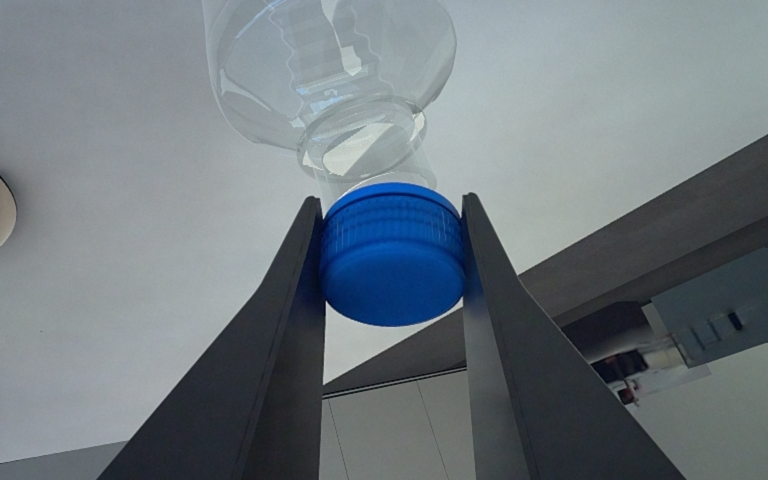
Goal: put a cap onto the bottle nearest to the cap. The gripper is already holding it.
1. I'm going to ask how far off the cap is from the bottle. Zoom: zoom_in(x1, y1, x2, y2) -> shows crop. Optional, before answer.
zoom_in(240, 120, 470, 350)
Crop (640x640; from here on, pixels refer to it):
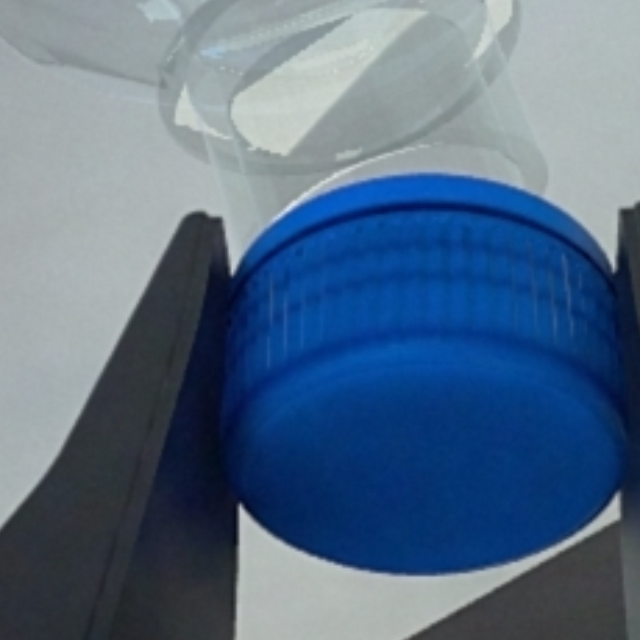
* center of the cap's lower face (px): [422, 311]
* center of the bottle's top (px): [397, 225]
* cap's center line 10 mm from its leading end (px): [425, 409]
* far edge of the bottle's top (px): [419, 289]
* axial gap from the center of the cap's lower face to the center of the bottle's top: 7 mm
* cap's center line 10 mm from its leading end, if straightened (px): [459, 420]
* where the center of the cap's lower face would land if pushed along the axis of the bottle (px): [396, 236]
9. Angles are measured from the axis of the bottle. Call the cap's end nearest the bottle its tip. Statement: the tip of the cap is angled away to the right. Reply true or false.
true
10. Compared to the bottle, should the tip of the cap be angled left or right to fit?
Left.
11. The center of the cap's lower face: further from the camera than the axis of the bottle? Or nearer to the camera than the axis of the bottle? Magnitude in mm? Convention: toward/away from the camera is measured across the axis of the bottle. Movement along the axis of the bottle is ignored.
further, 2 mm
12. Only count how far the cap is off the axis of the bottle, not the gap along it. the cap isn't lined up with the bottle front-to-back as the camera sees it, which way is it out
back, away from the camera
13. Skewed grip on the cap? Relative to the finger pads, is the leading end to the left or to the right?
left
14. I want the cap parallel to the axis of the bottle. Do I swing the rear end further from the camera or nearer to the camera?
further
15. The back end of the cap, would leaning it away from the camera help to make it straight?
Yes
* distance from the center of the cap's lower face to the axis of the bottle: 2 mm
